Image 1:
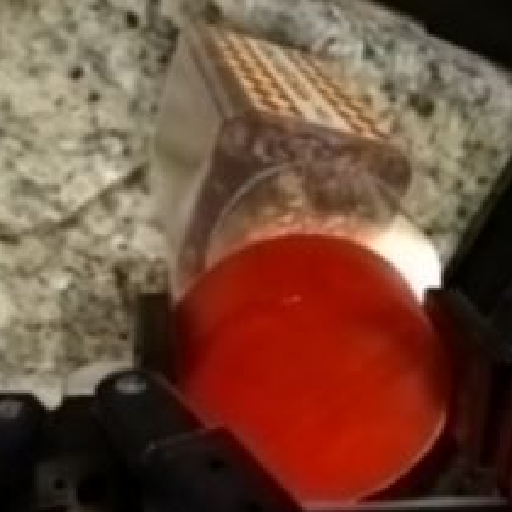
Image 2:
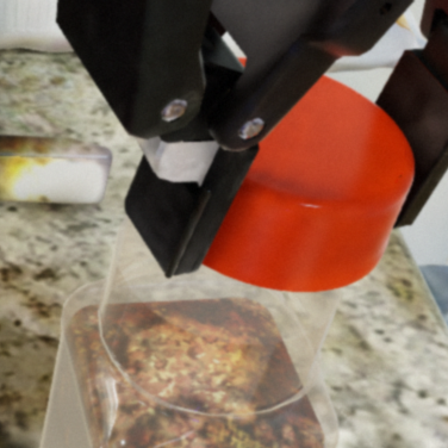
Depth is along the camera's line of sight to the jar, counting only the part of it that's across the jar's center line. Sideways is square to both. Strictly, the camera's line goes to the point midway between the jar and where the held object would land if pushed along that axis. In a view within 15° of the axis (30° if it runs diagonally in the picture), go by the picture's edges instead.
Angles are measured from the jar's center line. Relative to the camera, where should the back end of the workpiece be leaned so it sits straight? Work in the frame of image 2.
Toward the camera

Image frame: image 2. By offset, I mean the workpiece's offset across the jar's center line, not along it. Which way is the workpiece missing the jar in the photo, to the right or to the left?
It's missing it to the right.

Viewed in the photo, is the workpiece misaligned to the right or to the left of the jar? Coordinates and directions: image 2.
Right

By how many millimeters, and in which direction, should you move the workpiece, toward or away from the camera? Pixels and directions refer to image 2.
11.6 mm toward the camera

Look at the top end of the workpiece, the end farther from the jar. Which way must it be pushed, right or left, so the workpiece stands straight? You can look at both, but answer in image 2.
Left
